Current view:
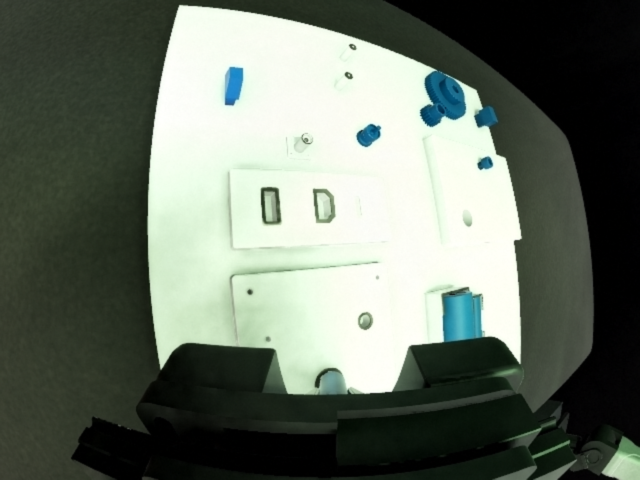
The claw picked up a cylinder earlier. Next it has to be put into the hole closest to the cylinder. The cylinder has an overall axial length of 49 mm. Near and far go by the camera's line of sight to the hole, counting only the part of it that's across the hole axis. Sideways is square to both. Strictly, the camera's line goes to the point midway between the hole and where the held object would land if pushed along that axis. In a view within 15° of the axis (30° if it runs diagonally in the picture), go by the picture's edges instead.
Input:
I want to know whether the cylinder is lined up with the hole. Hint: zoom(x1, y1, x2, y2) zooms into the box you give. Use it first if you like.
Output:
zoom(290, 340, 390, 440)
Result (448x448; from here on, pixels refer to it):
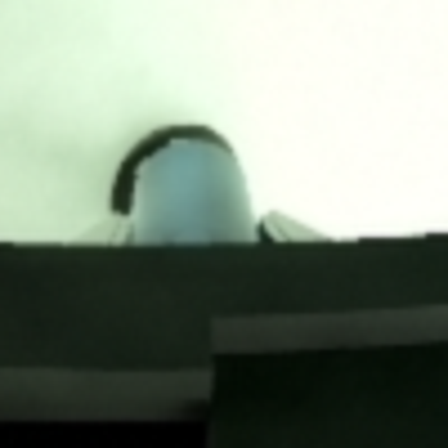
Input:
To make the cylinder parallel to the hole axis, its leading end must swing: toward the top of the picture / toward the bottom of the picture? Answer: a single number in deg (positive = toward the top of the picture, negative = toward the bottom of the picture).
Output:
-13.7
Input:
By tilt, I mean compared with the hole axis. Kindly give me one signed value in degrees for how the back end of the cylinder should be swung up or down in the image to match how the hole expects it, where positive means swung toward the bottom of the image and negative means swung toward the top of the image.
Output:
-13.7°
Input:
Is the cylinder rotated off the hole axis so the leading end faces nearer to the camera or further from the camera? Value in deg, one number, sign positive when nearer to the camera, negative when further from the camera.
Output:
-23.9
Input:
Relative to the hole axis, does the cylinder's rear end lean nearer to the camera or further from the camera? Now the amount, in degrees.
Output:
23.9 degrees nearer
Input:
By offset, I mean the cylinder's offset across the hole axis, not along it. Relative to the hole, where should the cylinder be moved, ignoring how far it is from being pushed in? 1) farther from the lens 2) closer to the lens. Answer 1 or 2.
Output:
1
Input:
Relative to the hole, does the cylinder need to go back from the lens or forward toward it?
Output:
Back from the lens, 3.3 mm.
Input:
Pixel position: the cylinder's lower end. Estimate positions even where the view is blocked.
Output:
[191, 192]
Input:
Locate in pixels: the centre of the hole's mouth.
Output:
[179, 194]
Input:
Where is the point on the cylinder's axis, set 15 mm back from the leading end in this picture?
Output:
[193, 223]
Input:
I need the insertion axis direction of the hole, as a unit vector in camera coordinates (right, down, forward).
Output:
[-0.43, 0.15, 0.89]
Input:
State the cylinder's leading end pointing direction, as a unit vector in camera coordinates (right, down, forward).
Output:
[0.03, 0.20, 0.98]
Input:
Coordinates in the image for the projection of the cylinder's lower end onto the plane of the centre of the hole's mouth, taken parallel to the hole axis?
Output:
[166, 178]
